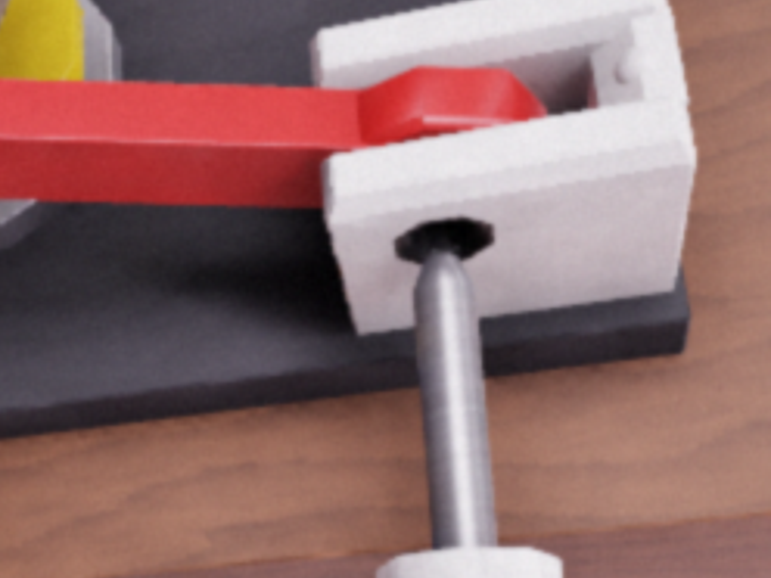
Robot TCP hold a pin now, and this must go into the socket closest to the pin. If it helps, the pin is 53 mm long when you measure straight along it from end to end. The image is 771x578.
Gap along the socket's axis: 1 mm
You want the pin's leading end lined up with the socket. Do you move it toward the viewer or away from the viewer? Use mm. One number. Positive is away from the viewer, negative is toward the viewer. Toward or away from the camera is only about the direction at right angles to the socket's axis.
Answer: 0
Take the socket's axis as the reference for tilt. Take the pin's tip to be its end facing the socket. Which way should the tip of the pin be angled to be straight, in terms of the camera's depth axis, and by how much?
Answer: Away from the camera, 6°
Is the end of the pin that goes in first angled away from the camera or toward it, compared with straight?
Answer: toward
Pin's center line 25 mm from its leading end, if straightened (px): (473,540)
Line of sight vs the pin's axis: 69 degrees
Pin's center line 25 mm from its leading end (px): (464,548)
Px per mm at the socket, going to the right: 12.5
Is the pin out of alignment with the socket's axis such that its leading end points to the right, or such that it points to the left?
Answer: Right
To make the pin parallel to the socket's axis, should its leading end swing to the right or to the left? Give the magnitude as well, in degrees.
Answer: Left, 2 degrees
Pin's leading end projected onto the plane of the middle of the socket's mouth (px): (439,242)
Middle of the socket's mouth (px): (443,241)
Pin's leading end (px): (440,257)
